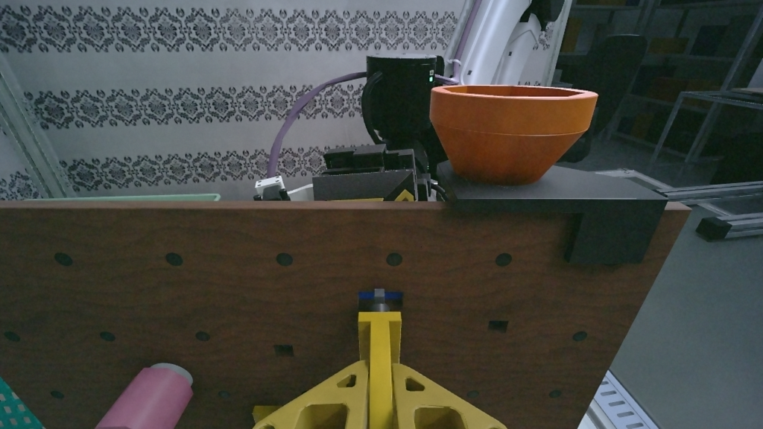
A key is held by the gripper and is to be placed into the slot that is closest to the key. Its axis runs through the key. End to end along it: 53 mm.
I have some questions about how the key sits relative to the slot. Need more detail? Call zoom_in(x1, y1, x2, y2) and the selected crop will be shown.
zoom_in(280, 229, 480, 429)
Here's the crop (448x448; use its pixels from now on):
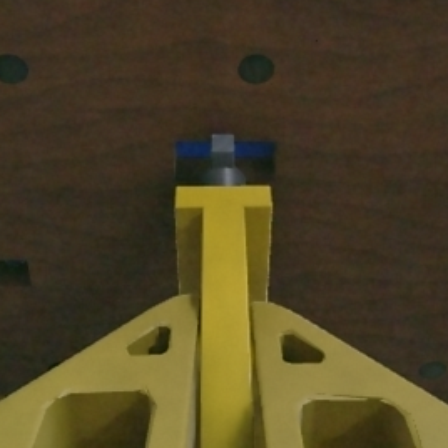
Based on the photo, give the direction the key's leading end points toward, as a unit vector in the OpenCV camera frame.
[-0.02, -0.52, 0.85]
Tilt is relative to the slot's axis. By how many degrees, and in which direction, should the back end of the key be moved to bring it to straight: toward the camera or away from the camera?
3°, toward the camera
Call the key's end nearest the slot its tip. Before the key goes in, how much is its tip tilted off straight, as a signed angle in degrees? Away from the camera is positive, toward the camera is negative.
-3°
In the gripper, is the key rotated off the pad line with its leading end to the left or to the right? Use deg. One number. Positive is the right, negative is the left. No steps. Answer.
-1
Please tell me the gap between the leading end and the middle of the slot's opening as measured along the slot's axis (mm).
1.1
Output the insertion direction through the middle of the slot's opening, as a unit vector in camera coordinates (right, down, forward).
[0.00, -0.47, 0.88]
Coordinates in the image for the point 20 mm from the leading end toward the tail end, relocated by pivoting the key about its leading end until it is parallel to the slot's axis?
(221, 261)
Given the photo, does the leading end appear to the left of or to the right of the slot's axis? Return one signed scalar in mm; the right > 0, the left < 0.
-0.5
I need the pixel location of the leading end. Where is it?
(222, 166)
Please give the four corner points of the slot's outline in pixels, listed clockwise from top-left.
(173, 142), (276, 142), (274, 180), (175, 179)
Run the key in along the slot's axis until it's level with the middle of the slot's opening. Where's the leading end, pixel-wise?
(222, 161)
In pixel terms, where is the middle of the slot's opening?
(225, 161)
